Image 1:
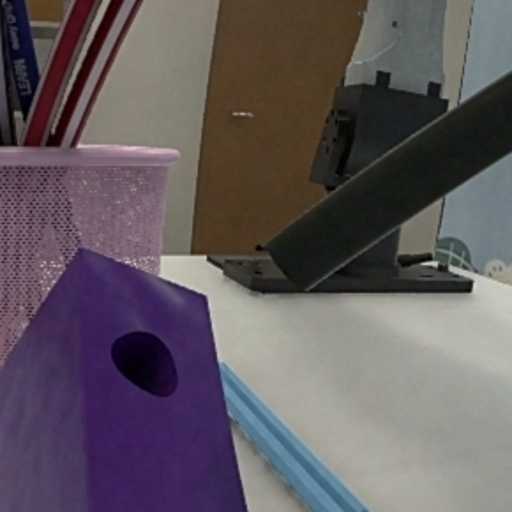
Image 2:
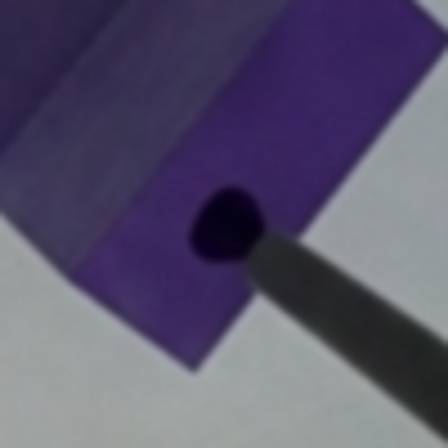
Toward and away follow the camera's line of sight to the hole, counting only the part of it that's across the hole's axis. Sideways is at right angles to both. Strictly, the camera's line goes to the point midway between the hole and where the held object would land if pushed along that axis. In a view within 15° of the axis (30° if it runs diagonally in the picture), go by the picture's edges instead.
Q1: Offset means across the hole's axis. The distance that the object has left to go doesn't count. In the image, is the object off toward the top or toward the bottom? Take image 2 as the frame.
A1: Top
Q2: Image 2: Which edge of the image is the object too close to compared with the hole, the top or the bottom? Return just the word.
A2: top
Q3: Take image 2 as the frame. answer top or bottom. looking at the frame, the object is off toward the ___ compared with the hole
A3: top
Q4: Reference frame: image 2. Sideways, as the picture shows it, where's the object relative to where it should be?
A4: Too far left
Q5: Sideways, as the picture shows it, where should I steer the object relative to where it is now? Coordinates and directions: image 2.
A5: Further right
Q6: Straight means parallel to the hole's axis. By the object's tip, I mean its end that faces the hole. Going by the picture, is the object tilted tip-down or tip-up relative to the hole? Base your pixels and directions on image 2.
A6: tip-down
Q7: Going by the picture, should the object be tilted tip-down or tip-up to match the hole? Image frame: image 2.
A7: tip-up
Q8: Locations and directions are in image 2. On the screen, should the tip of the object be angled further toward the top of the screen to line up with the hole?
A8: Yes
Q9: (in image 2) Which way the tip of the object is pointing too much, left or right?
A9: It points too much to the right.
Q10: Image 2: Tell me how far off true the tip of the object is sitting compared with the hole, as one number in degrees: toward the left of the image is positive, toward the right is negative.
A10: -6°
